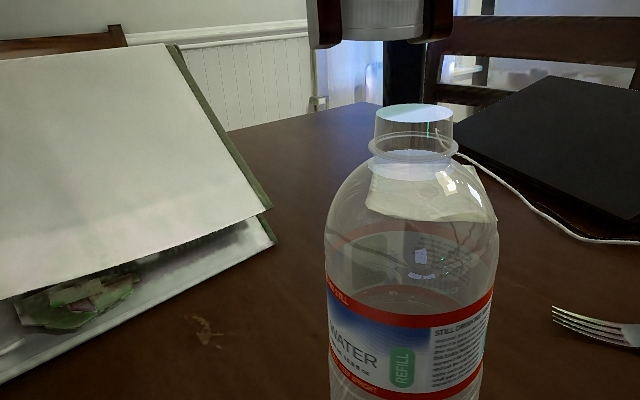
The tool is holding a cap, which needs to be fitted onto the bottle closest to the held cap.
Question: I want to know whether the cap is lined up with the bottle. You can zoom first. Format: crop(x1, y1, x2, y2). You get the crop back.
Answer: crop(240, 0, 520, 280)
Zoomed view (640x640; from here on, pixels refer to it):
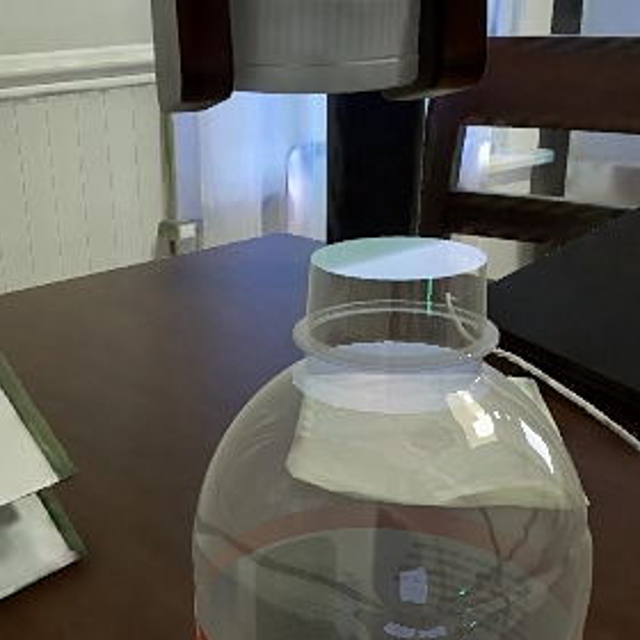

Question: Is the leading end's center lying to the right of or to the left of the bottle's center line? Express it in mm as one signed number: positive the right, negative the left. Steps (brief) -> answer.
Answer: Leading end at (309, 79), bottle at (397, 256)
Gap along the axis ≈ 23.8 mm
Pushed straight on, it lands at (308, 252)
Its miss has a component of 89.3 px to the left
Scale that way ≈ 7.01 px/mm
Offset = 89.3 / 7.01 = 12.7 mm
Final answer: -12.7

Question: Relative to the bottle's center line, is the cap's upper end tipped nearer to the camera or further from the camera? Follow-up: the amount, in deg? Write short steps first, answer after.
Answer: If it were straight, the cap would be seen about 85° from end-on
It's seen about 83° from end-on
Its upper end leans 85 - 83 = 2° nearer to the camera, so its leading end points further from the camera
Final answer: nearer, 2 degrees

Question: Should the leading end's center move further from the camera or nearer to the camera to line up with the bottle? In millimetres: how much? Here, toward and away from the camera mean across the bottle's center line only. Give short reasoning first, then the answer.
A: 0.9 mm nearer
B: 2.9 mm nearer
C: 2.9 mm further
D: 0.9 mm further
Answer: Leading end at (309, 79), bottle at (397, 256)
Gap along the axis ≈ 23.8 mm
Pushed straight on, it lands at (308, 252)
Its miss has a component of 5.0 px further from the camera
Scale that way ≈ 1.71 px/mm
Offset = 5.0 / 1.71 = 2.9 mm
Final answer: B

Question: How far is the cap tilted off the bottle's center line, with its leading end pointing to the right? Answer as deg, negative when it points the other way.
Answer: -1
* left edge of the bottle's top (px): (309, 257)
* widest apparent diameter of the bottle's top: 178 px
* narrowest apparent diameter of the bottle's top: 44 px
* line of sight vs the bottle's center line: 76 degrees
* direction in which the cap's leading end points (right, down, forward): [0.03, 0.88, 0.47]
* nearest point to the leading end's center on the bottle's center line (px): (405, 78)
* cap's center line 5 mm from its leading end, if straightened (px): (309, 40)
